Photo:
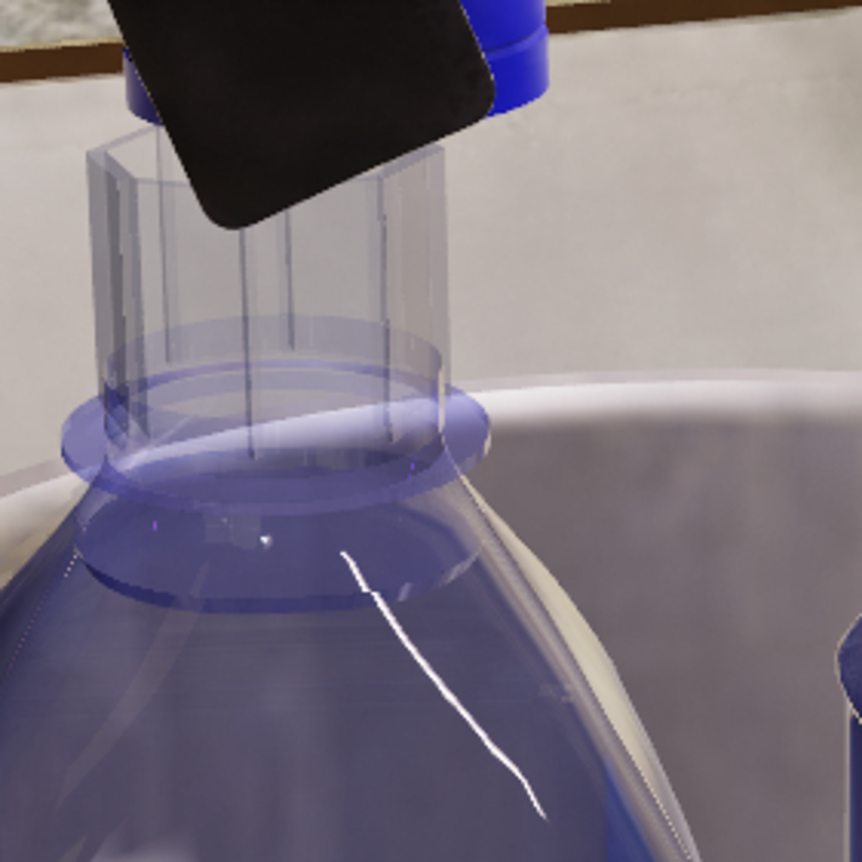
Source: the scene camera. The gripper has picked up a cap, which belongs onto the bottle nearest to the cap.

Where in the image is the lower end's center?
[336, 90]
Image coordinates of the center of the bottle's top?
[263, 149]
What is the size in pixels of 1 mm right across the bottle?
13.7
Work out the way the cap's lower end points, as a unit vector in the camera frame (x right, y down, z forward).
[0.07, 0.98, 0.18]
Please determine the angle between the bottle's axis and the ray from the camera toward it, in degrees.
76.9 deg
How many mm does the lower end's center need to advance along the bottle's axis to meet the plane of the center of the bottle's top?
3.0 mm
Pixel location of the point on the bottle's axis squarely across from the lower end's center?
[262, 109]
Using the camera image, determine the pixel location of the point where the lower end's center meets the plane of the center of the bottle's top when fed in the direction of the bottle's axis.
[337, 128]
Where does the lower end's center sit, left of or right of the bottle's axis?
Right
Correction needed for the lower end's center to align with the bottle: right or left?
Left
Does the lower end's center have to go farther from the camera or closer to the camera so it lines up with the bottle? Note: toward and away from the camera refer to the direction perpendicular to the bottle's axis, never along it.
Closer
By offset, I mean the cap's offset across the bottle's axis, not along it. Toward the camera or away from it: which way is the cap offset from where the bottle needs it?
Away
